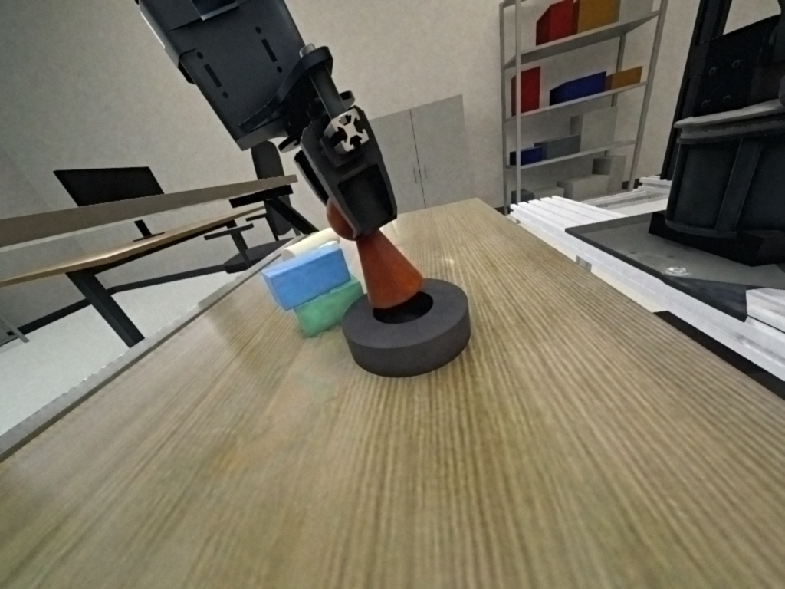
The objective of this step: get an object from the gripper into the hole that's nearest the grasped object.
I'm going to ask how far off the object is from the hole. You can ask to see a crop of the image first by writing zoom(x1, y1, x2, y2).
zoom(350, 230, 480, 360)
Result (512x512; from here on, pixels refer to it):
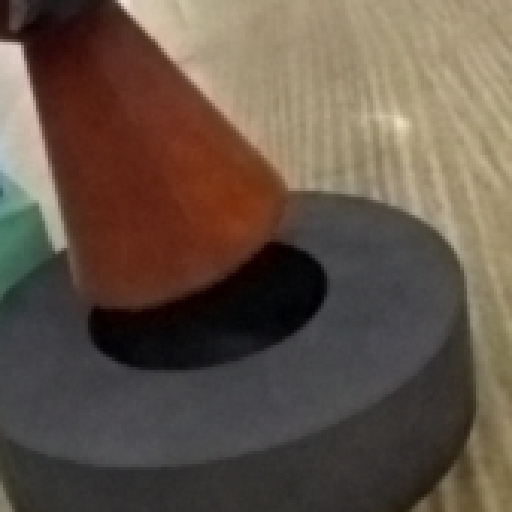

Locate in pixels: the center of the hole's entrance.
[206, 299]

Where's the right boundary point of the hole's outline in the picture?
[325, 270]

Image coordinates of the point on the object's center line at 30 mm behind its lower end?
[102, 87]

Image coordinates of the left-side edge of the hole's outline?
[87, 327]

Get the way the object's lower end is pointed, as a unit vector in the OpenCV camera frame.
[0.42, 0.77, 0.47]

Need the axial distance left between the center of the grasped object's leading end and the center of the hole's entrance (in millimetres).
12.2 mm

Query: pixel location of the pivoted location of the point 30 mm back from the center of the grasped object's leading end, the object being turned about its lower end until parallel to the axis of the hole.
[141, 69]

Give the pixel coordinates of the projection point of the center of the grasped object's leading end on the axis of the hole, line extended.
[191, 237]

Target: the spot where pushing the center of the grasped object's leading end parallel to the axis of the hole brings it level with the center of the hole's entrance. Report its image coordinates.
[196, 297]

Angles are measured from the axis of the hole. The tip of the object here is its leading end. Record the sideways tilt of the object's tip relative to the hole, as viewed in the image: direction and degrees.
Right, 12.7°

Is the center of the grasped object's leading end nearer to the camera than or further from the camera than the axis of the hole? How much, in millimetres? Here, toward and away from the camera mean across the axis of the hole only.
further, 1.2 mm

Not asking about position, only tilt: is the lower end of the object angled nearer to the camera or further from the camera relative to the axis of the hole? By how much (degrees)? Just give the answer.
further, 3.0°

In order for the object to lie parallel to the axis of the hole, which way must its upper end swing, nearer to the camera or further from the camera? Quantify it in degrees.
further, 3.0°

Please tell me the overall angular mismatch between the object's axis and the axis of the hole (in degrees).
13.0°
